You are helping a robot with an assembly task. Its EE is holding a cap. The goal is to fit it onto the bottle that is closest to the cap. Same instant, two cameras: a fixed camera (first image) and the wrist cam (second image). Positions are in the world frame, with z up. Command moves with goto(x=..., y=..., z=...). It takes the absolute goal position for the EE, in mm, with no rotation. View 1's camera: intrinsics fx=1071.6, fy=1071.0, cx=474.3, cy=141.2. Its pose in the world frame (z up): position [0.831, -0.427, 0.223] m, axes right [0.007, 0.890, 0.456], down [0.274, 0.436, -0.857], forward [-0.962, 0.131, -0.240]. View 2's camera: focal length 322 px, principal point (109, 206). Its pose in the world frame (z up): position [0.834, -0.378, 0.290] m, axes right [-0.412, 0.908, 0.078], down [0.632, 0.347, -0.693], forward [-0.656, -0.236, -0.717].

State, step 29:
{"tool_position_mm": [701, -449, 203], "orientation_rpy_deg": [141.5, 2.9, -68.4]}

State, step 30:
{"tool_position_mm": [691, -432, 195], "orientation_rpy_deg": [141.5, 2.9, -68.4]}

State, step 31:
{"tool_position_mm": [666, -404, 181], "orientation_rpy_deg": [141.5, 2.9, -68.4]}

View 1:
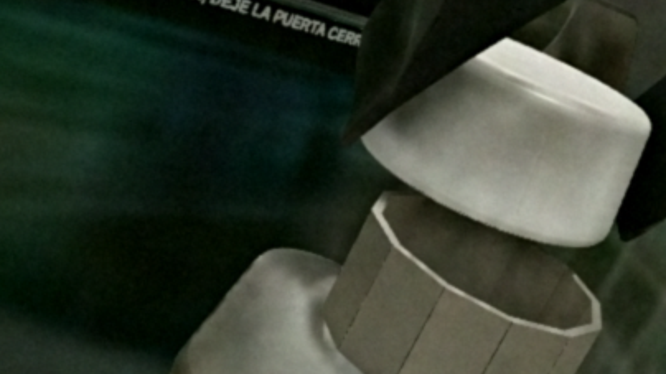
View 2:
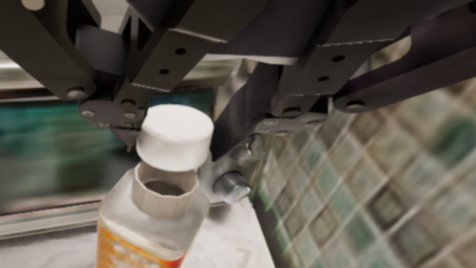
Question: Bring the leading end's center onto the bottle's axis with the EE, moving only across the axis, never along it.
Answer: goto(x=683, y=-401, z=181)
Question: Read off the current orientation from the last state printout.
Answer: [141.5, 2.9, -68.4]
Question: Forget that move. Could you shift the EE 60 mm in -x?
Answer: goto(x=606, y=-404, z=181)
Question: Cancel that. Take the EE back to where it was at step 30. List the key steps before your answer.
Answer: Now at [666, -404, 181]
Move by [25, -28, 14]
x: 666 + 25 = 691
y: -404 - 28 = -432
z: 181 + 14 = 195
Answer: goto(x=691, y=-432, z=195)
